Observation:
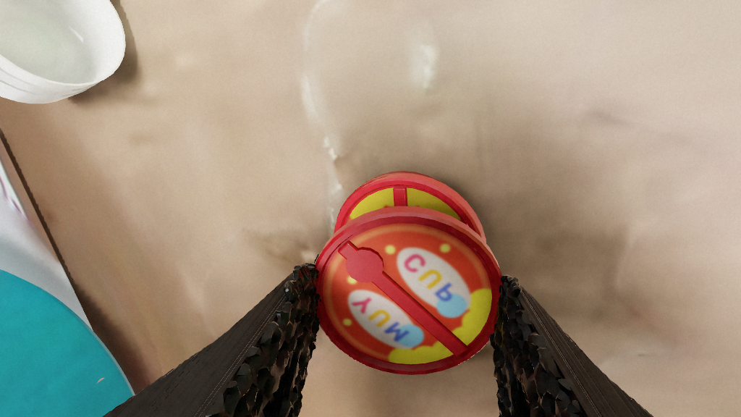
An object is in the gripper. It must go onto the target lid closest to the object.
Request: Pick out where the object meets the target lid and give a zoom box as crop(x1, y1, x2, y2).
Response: crop(230, 57, 590, 417)
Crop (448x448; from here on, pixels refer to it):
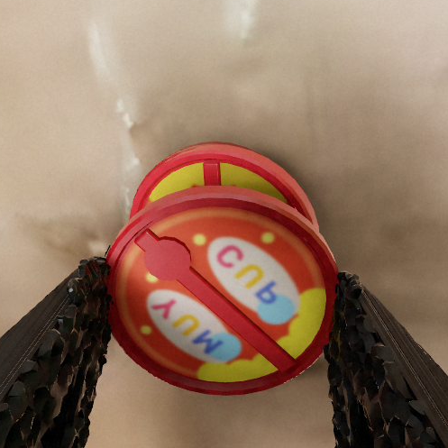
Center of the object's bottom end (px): (218, 293)
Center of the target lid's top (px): (215, 246)
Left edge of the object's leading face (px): (104, 288)
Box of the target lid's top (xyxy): [127, 149, 315, 332]
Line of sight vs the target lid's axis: 29°
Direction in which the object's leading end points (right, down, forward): [0.11, -0.39, 0.92]
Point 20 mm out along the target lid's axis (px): (190, 282)
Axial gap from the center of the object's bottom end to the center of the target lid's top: 20.1 mm
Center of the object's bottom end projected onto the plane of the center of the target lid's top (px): (240, 254)
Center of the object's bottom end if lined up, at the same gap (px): (190, 283)
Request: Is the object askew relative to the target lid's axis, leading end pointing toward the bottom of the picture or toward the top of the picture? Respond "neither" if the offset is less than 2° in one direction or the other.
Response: Up
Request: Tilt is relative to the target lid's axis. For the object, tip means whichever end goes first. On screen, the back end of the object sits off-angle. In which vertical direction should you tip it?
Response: Up
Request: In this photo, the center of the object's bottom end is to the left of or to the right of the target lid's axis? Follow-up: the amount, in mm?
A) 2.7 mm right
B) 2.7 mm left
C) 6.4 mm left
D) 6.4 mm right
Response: D
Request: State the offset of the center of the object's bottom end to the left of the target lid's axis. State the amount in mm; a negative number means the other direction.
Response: -6.4
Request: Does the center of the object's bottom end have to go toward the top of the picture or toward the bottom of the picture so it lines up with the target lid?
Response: Up
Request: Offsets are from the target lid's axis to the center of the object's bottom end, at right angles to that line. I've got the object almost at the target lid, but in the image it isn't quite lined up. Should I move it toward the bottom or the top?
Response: top
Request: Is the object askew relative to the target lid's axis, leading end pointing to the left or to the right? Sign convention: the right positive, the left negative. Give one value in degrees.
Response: -14
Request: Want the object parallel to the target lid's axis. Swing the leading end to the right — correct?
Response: Yes
